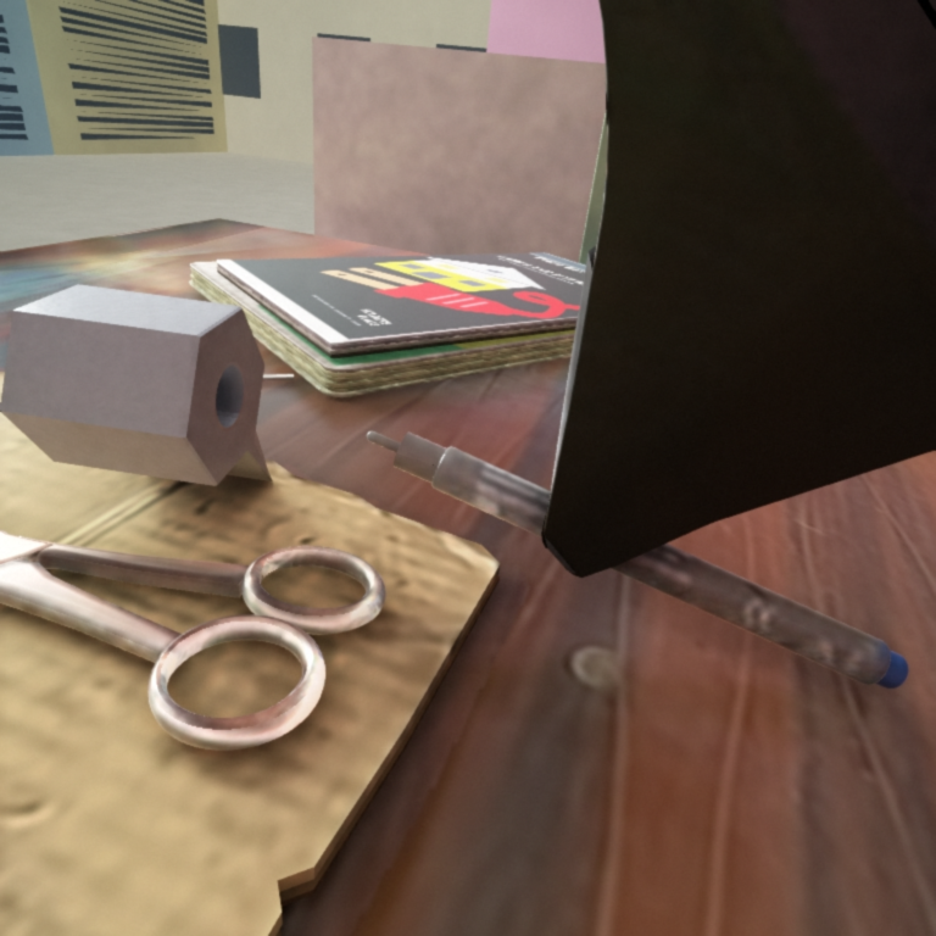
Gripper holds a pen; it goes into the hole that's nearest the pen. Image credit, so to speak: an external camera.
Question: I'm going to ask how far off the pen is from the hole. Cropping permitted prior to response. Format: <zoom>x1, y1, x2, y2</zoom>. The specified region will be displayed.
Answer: <zoom>80, 140, 540, 600</zoom>
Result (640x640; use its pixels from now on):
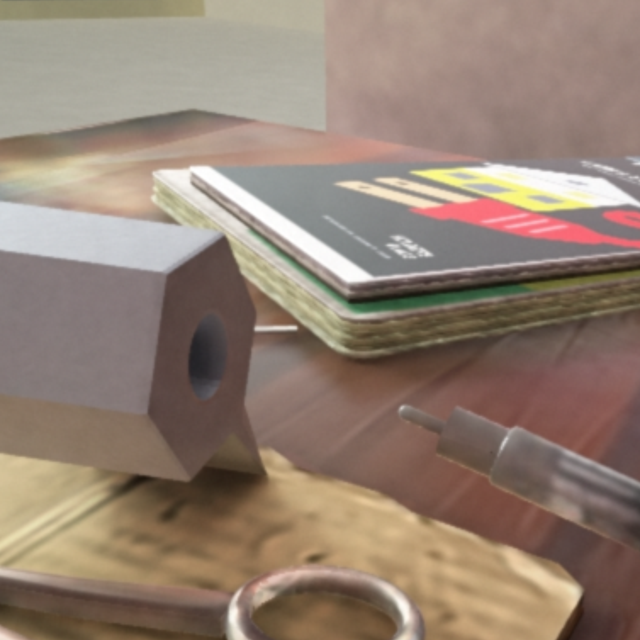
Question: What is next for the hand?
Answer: Tilt the pen's rear end 16 degrees up in the image, pivoting on its leading end. Move the pen 4 mm up in the image and 2 mm away from the camera. Then slide it straight in.
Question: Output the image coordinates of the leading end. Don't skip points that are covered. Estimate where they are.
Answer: (399, 409)
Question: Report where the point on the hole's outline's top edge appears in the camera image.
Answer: (214, 313)
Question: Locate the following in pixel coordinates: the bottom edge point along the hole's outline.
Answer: (203, 400)
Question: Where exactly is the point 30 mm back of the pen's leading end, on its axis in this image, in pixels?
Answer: (584, 493)
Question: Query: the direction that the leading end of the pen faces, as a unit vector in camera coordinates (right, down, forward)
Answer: [-0.91, -0.41, 0.06]
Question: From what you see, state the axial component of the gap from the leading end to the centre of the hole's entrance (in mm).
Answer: 30 mm
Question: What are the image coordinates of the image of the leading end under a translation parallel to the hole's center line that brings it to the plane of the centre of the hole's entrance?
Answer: (201, 381)
